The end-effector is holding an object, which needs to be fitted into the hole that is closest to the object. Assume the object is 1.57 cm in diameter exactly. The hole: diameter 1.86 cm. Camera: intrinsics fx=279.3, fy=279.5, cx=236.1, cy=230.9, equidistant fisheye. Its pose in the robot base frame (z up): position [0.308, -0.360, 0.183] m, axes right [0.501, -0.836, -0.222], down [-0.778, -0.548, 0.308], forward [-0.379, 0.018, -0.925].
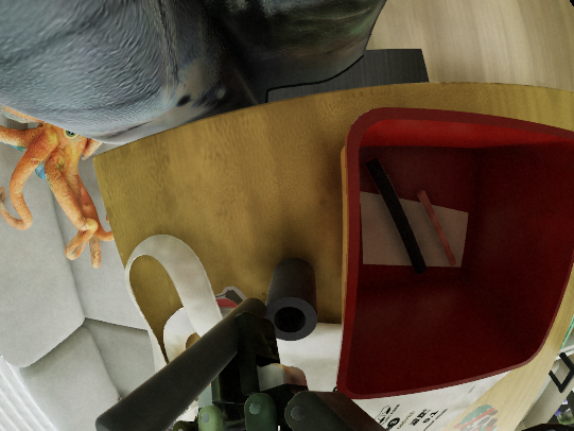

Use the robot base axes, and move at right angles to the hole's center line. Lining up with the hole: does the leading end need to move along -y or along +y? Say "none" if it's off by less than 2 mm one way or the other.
-y
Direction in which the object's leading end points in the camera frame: [0.42, -0.13, 0.90]
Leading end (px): (254, 309)
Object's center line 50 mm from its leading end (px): (210, 354)
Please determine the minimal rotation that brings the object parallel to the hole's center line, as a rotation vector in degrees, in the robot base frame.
[15, -2, 0]
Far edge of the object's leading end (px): (252, 321)
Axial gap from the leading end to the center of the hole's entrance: 4.9 mm
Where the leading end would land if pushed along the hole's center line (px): (256, 305)
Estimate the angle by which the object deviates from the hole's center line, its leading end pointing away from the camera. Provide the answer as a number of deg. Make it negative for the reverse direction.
8.2
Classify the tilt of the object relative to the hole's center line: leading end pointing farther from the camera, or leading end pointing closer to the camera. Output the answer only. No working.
Farther
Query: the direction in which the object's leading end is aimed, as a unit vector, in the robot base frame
[-0.03, -0.26, -0.97]
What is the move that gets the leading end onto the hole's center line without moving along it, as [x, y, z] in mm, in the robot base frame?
[3.2, -21.3, 0.0]
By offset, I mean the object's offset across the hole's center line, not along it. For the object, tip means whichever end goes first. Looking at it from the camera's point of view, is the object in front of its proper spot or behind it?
front
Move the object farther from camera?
Yes
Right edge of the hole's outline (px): (305, 322)
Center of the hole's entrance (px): (289, 320)
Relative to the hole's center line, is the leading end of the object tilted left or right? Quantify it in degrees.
Right, 12.8°
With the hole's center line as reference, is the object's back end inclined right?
No
